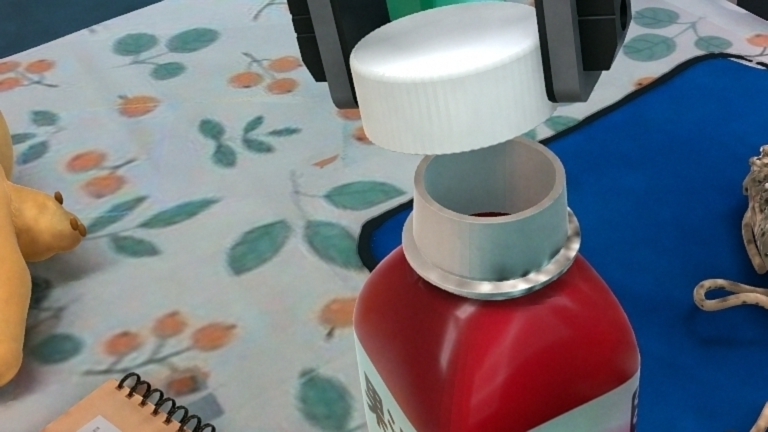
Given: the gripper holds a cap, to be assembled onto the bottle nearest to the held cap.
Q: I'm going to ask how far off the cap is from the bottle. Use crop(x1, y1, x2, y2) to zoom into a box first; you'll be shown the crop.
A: crop(310, 0, 670, 360)
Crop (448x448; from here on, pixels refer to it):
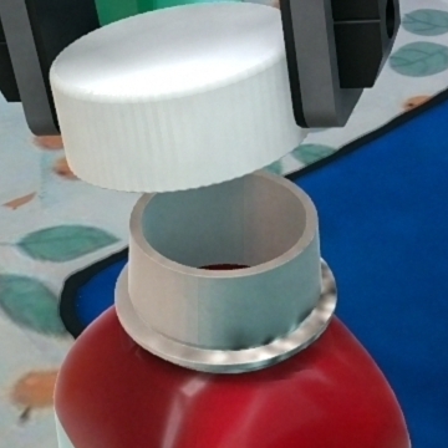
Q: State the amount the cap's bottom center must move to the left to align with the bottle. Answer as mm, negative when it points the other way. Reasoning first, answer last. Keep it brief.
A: Bottom at [188, 137], bottle at [222, 217]
Gap along the axis ≈ 19.5 mm
Pushed straight on, it lands at [192, 231]
Its miss has a component of 31.2 px to the left
Scale that way ≈ 5.74 px/mm
Offset = 31.2 / 5.74 = 5.4 mm
Answer: -5.4
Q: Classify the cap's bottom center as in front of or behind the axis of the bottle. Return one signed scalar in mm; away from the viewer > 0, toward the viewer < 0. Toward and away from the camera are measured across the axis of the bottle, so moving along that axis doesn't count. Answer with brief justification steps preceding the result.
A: Bottom at [188, 137], bottle at [222, 217]
Gap along the axis ≈ 19.5 mm
Pushed straight on, it lands at [192, 231]
Its miss has a component of 13.1 px toward the viewer
Scale that way ≈ 3.48 px/mm
Offset = 13.1 / 3.48 = 3.8 mm
Answer: -3.8
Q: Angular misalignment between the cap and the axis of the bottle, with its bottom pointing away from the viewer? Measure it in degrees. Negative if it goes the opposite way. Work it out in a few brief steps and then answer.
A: If it were straight, the cap would be seen about 56° from end-on
It's seen about 67° from end-on
Its upper end leans 67 - 56 = 11° away from the viewer, so its bottom points toward the viewer
Answer: -11
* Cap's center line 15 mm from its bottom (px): [173, 52]
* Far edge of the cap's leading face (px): [191, 92]
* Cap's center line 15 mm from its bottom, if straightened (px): [185, 58]
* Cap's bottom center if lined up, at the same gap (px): [221, 124]
